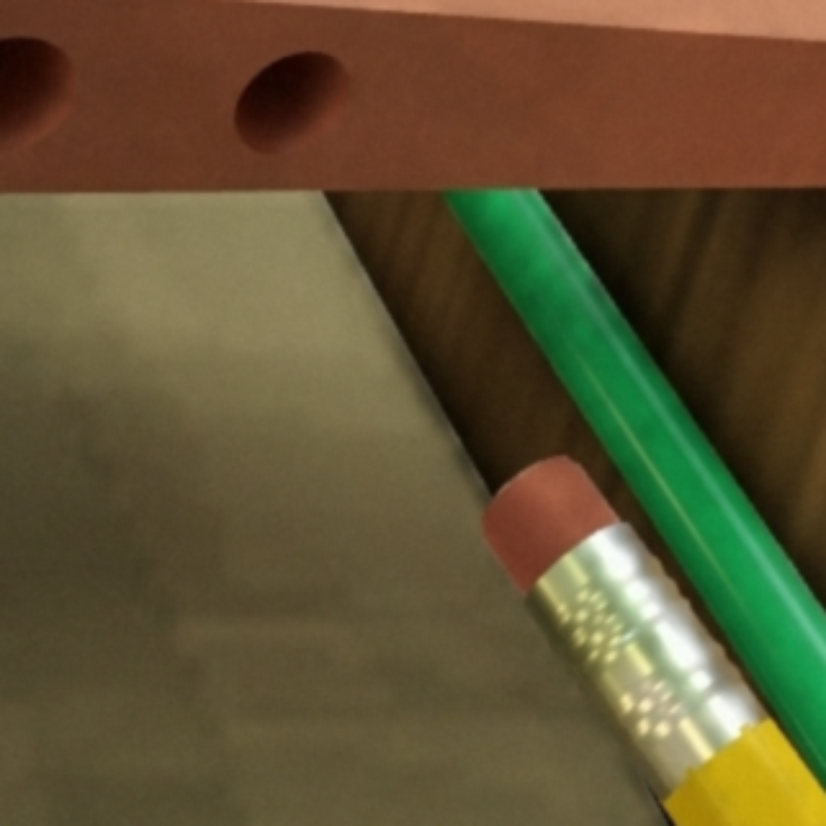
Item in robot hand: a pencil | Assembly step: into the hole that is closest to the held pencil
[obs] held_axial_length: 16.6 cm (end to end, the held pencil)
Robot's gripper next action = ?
Swing the pencil's back end 5.3° left and 12.3° towards the camera, pivoting on its leading end. Then push it straight in.
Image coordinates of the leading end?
x=520, y=486
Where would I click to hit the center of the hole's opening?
x=293, y=104
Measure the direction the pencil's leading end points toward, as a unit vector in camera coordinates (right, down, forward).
[-0.60, -0.75, 0.26]
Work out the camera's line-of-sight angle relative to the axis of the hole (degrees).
46.4
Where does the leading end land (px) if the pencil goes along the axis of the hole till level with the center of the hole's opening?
x=297, y=100
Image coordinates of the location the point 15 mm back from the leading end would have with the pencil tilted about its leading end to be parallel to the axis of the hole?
x=648, y=706
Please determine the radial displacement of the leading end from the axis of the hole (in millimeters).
0.4
